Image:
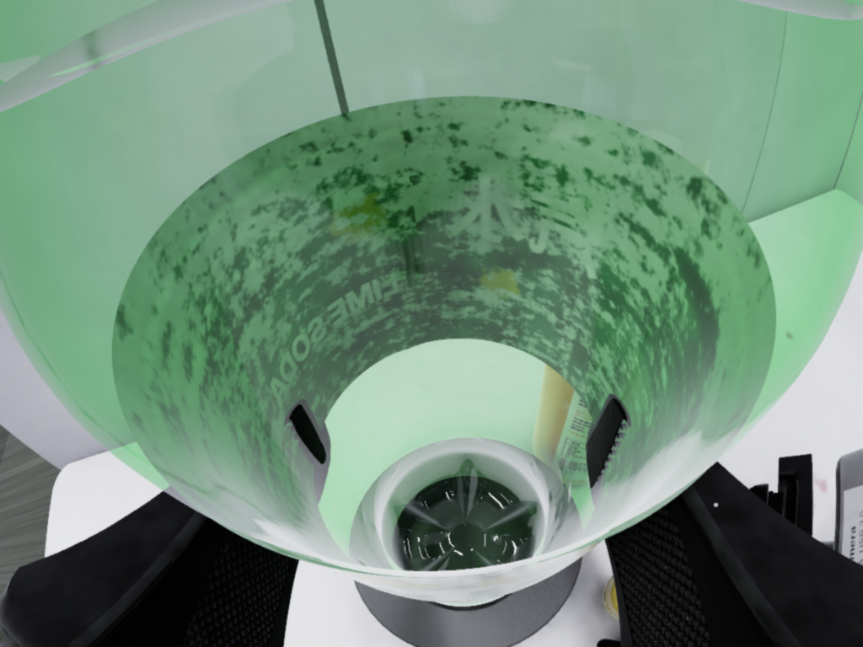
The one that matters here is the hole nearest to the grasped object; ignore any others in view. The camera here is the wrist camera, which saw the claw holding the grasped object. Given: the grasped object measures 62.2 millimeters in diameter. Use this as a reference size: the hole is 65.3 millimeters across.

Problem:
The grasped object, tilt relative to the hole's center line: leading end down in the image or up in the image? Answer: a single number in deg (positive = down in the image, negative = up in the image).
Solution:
-0.9
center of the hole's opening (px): (463, 541)
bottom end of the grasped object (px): (464, 538)
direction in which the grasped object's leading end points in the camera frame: [0.09, 0.67, 0.74]
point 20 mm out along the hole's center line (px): (460, 532)
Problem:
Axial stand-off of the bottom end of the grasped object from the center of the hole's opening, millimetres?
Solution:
Hard to tell from nearly end-on: probably 0 to 15 mm. A look from the side would settle it.
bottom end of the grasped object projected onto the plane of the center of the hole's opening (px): (465, 540)
